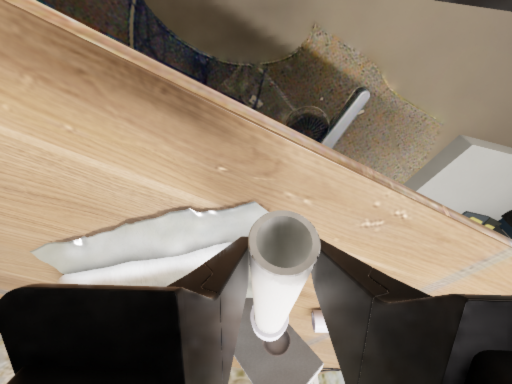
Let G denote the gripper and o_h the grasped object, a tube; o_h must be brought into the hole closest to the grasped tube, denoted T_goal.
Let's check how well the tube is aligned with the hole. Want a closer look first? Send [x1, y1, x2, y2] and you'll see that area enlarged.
[140, 184, 340, 384]
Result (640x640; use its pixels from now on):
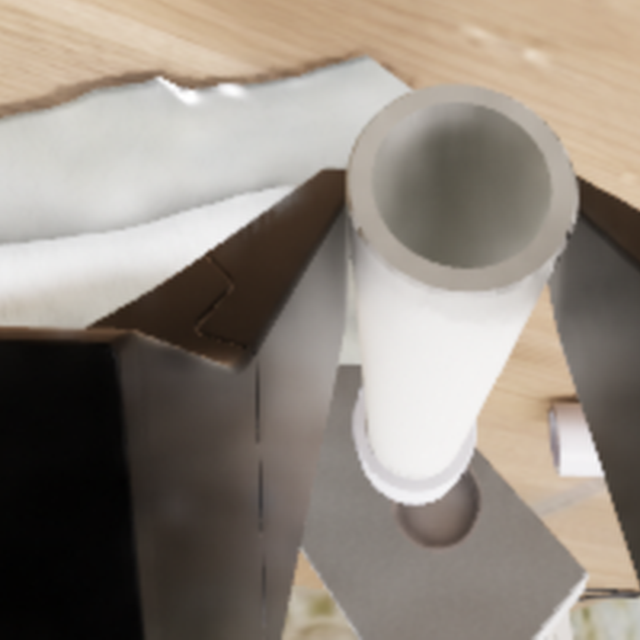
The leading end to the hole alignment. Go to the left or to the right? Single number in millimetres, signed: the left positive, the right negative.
-4.9
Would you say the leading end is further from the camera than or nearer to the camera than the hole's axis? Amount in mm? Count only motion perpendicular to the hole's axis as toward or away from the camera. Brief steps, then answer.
Leading end at (412, 438), hole at (436, 498)
Gap along the axis ≈ 97.8 mm
Pushed straight in, it lands at (429, 533)
Its miss has a component of 33.5 px nearer to the camera
Scale that way ≈ 2.91 px/mm
Offset = 33.5 / 2.91 = 11.5 mm
Answer: 11.5 mm nearer
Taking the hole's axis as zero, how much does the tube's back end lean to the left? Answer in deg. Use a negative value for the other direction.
-3
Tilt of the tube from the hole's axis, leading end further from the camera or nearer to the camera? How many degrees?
12 deg further
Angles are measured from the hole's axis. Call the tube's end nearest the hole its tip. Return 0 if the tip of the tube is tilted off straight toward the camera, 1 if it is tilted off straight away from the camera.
1
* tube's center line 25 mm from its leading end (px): (415, 424)
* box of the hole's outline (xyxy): [393, 451, 479, 548]
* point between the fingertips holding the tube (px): (436, 206)
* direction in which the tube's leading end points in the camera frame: [0.02, 0.60, 0.80]
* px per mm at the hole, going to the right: 2.5
